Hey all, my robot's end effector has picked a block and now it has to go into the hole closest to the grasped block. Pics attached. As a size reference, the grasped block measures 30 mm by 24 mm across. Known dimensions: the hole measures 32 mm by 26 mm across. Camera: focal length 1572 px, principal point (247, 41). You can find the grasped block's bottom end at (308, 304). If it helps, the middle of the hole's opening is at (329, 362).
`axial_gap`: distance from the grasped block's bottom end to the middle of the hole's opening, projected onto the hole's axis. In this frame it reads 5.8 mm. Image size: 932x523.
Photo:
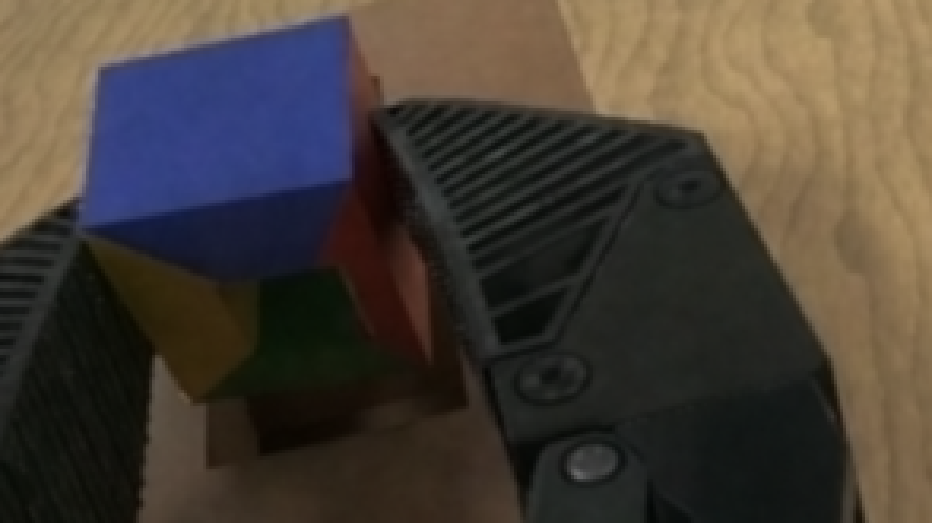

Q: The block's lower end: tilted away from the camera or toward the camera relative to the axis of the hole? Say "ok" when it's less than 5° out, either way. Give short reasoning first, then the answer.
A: Lower end at (308, 304)
30 mm back along its center line: (232, 152)
If it were straight, that would be at (233, 113)
The difference has a component of 30.6 px toward the camera
At about 4.78 px/mm, that's 30.6 / 4.78 = 6.4 mm
Its top leans asin(6.4 / 30) = 12° that way, so its lower end points away from the camera
Answer: Away
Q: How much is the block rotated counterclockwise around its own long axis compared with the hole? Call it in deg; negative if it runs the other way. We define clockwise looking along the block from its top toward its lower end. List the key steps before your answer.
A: Across its lower end, its midline runs from (194, 323) to (426, 285)
Matched to the hole, that would run from (194, 334) to (425, 274)
So it's rolled about 6° clockwise
Answer: -6
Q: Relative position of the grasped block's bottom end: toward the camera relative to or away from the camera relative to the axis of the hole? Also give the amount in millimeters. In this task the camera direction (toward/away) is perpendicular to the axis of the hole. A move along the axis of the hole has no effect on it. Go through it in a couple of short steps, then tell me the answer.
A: Lower end at (308, 304), hole at (329, 362)
Gap along the axis ≈ 5.8 mm
Pushed straight in, it lands at (321, 338)
Its miss has a component of 25.0 px away from the camera
Scale that way ≈ 5.38 px/mm
Offset = 25.0 / 5.38 = 4.6 mm
Answer: Away, 4.6 mm
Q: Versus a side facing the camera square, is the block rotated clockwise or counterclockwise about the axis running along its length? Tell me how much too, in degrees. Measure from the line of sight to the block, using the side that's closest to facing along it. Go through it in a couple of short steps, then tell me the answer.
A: Across its lower end, its midline runs from (194, 323) to (426, 285)
Square to the camera, that would run from (199, 359) to (416, 250)
So it's rolled about 21° clockwise
Answer: Clockwise, 21°
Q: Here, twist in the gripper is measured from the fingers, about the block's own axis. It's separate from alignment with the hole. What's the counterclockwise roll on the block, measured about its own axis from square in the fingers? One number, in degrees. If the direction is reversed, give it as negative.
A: -8
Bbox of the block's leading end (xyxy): [189, 207, 432, 406]
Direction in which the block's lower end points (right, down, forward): [0.31, 0.68, 0.67]
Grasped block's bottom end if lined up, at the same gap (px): (316, 328)
